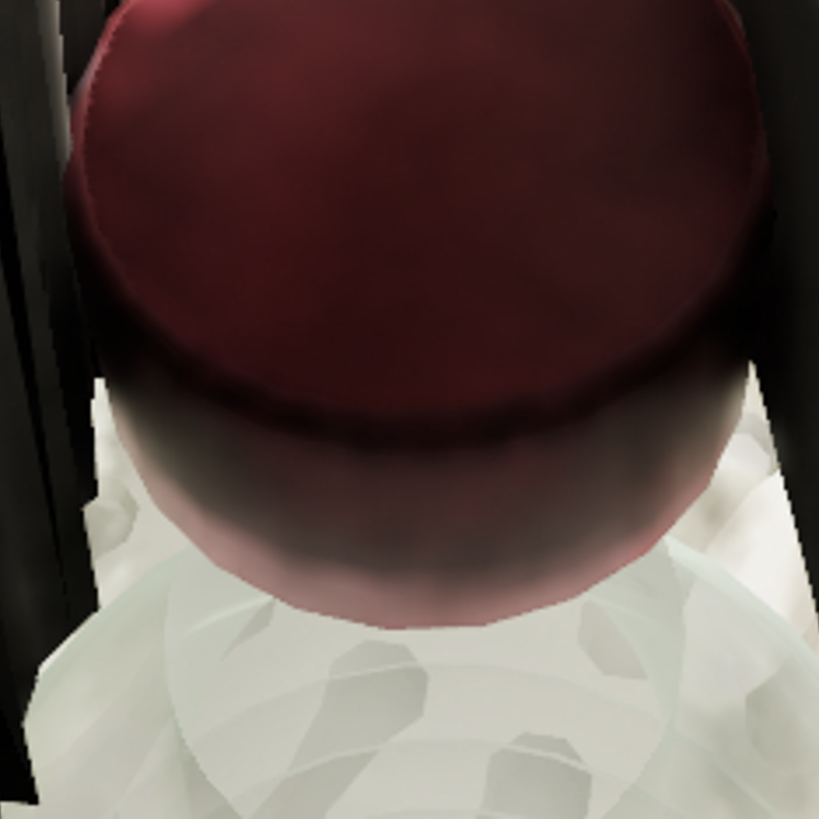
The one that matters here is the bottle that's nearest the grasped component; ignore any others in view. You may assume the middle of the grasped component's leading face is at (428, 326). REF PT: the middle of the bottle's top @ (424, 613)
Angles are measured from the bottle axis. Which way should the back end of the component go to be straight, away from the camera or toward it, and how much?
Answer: Away from the camera, 6.0 degrees.
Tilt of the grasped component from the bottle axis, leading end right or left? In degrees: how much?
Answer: 0.3° right
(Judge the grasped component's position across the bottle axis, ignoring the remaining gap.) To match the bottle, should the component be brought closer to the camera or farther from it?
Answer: Closer
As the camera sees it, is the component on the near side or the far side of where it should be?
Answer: the far side
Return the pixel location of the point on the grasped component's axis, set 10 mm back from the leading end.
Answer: (422, 174)
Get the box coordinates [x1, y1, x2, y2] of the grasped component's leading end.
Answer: [106, 76, 750, 642]
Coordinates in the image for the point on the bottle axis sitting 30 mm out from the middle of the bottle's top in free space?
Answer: (406, 116)
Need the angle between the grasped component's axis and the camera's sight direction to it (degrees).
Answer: 32.1
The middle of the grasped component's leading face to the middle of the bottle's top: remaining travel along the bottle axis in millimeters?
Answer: 14 mm
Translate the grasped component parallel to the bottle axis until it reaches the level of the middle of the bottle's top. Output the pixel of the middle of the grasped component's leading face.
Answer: (434, 530)
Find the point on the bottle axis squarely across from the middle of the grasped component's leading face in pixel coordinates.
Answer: (417, 411)
